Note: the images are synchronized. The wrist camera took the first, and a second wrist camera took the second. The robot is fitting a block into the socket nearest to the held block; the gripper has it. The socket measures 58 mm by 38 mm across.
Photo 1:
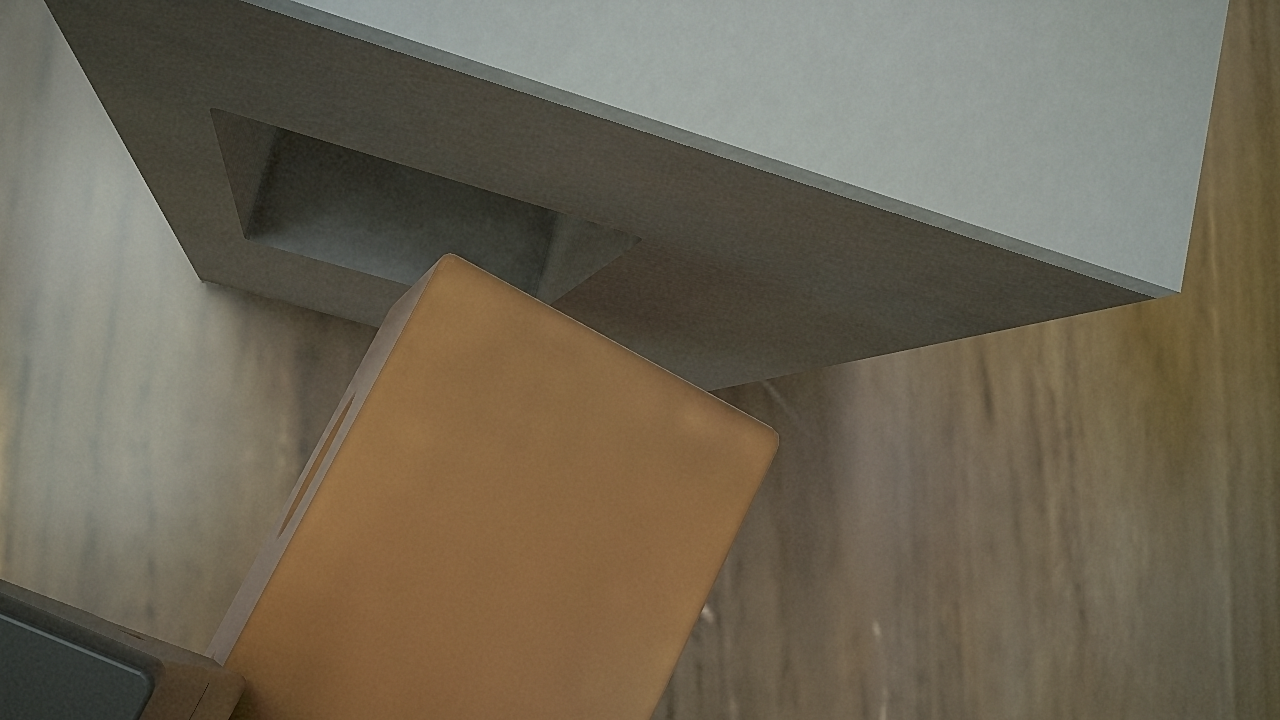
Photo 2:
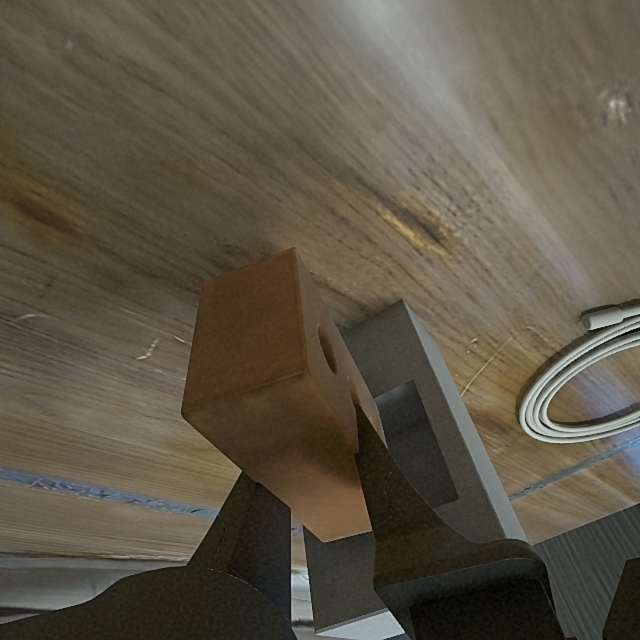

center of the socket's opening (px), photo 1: (408, 238)
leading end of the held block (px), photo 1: (557, 355)
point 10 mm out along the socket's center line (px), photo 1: (384, 327)
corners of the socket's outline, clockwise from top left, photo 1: (208, 105), (645, 238), (529, 318), (244, 239)
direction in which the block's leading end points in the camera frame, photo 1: [0.44, -0.88, 0.16]
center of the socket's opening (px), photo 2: (395, 449)
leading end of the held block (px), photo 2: (353, 469)
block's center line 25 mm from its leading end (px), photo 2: (333, 442)
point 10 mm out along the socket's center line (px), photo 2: (385, 441)
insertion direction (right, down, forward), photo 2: [0.55, 0.54, 0.64]
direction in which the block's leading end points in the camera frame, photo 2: [0.36, 0.66, 0.66]
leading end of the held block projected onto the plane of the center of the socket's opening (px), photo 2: (362, 475)
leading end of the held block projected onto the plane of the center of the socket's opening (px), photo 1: (577, 277)
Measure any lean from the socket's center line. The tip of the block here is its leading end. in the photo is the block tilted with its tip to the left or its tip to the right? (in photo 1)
right
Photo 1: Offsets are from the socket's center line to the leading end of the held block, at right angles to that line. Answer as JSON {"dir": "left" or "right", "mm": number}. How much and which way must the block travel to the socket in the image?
{"dir": "left", "mm": 18}
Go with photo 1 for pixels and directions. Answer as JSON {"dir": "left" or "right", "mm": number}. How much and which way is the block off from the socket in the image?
{"dir": "right", "mm": 18}
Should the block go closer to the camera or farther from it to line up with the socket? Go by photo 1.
Farther
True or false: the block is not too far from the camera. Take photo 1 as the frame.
True
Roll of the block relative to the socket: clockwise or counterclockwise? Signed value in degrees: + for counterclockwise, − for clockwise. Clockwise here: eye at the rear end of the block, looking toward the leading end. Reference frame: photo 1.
-2
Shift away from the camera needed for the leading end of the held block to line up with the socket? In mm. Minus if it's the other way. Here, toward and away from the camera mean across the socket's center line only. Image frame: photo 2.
-7
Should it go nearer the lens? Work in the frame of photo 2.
Yes
